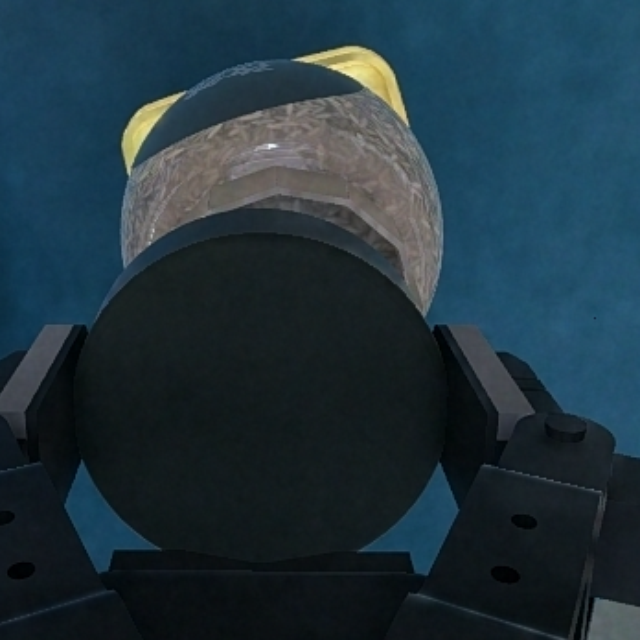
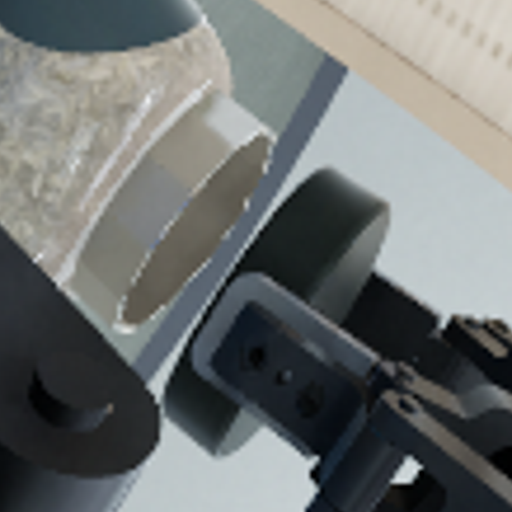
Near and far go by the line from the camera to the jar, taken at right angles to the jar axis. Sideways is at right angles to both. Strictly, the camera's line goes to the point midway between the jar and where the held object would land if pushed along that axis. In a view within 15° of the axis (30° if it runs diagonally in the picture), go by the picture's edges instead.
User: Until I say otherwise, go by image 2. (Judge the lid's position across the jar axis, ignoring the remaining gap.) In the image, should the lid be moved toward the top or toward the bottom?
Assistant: Top
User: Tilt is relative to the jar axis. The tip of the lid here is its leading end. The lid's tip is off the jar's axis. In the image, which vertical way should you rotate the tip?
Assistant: Up
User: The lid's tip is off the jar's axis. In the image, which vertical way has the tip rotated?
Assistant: Down
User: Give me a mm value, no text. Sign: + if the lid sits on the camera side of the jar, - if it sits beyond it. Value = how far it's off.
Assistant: 5.6
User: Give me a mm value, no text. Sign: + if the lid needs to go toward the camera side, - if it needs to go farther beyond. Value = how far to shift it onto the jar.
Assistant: -5.6
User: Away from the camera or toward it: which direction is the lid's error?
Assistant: Toward the camera.
